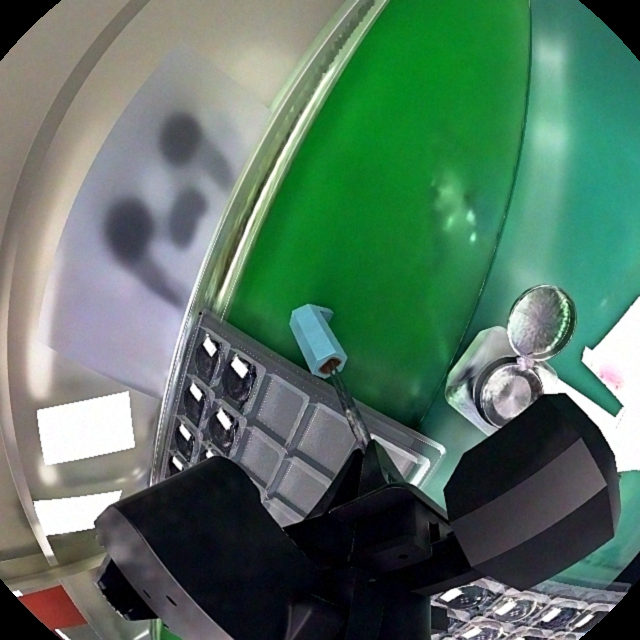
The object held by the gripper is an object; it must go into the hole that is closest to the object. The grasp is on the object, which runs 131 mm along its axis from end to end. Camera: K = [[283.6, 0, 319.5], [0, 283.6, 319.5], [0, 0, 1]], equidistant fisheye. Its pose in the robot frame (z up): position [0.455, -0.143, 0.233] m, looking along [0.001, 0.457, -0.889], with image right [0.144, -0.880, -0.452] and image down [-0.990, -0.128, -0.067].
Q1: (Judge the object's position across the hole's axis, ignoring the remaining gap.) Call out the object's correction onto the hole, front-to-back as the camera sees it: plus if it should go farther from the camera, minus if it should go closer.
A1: +4.1 mm

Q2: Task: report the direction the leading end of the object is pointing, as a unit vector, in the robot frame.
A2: [0.63, 0.67, -0.38]

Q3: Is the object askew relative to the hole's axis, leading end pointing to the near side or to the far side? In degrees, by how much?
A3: 5° to the near side

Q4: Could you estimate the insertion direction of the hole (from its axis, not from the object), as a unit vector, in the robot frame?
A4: [0.56, 0.72, -0.42]

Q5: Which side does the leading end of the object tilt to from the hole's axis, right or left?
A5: Right

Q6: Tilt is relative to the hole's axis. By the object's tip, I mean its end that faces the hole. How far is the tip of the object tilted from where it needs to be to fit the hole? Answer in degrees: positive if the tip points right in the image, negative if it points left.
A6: +3°

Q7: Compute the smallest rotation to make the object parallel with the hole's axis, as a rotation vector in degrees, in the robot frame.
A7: [-1, 3, 4]

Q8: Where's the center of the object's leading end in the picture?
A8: (329,363)

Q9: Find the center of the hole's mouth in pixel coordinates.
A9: (330,366)

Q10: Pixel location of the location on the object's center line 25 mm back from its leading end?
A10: (343,393)

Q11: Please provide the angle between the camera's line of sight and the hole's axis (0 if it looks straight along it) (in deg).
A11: 54

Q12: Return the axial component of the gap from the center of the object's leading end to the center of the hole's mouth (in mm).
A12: 1.1

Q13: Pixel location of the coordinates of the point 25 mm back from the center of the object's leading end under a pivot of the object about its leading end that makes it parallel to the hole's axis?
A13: (344,391)

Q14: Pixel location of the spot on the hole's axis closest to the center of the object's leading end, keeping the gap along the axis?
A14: (330,367)
